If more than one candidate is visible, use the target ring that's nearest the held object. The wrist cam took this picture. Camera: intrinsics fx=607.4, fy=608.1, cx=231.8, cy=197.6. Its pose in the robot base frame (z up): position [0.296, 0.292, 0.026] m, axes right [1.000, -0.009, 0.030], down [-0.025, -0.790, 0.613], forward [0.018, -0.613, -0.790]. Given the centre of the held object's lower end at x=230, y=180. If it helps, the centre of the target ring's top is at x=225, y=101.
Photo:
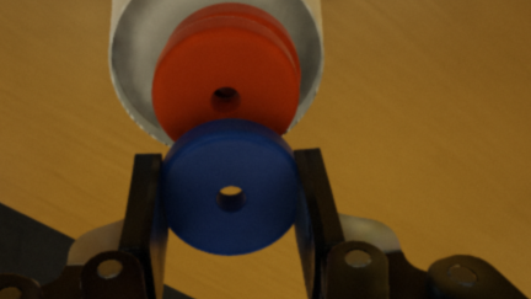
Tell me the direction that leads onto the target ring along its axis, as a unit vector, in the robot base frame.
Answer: [0.00, 0.00, -1.00]
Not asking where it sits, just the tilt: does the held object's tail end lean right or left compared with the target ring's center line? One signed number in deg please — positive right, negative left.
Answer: 0
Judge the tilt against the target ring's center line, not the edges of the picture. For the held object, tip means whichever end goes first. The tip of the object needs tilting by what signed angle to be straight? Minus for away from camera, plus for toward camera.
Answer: +6°
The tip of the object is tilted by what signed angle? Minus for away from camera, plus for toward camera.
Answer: -6°
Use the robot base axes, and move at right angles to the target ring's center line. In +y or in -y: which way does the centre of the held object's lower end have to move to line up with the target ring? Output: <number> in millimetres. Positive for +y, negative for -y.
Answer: 21.5
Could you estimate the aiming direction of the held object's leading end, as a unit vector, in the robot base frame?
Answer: [0.00, -0.10, -0.99]
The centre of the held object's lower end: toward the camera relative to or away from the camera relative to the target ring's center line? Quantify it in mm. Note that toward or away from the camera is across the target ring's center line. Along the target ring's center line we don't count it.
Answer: away, 21.5 mm
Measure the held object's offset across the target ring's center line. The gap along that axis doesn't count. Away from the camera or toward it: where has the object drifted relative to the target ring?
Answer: Away from it
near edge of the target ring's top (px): x=222, y=30
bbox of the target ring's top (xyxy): [152, 31, 299, 162]
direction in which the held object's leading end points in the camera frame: [-0.03, -0.53, 0.85]
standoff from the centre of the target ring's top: 4.2 mm
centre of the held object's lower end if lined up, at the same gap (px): x=226, y=109
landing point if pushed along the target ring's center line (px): x=229, y=171
